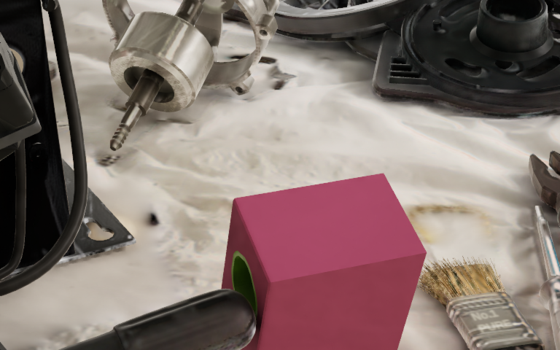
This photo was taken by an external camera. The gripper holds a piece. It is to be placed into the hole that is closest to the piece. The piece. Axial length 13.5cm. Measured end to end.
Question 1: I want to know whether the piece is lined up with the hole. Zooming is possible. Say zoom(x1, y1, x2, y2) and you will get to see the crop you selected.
zoom(140, 170, 320, 350)
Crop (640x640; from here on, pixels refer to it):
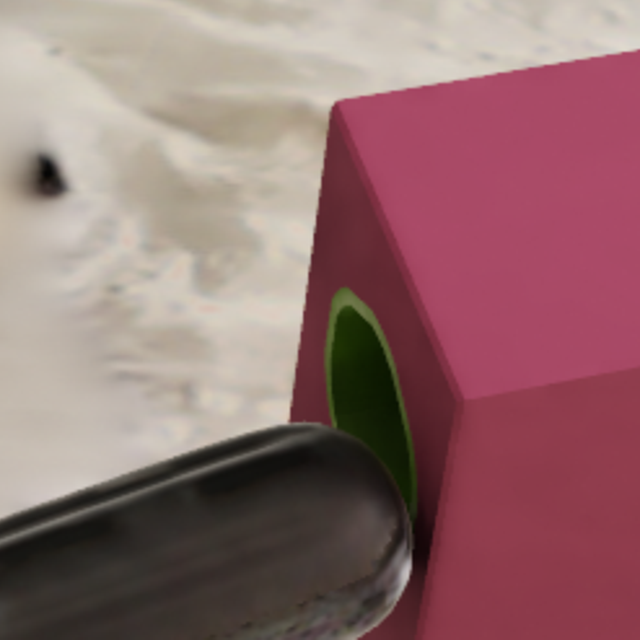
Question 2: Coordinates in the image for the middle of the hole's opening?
(369,427)
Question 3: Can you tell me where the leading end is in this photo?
(395,503)
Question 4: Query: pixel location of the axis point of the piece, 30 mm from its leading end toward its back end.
(76,619)
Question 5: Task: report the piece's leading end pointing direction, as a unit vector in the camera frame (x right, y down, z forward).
[0.92, -0.31, 0.25]
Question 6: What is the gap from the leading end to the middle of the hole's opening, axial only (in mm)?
1 mm
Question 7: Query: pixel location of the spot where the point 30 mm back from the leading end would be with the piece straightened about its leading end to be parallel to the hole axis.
(66,569)
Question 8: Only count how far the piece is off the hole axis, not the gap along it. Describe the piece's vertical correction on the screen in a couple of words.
Move it up
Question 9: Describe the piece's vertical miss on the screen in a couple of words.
Too far down
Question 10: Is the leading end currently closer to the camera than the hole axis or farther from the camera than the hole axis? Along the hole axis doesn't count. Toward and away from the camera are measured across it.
Closer
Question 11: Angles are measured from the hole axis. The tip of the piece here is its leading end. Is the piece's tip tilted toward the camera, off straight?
Yes.
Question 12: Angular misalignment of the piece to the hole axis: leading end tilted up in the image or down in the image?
Up
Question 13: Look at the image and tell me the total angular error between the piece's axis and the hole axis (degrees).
10°
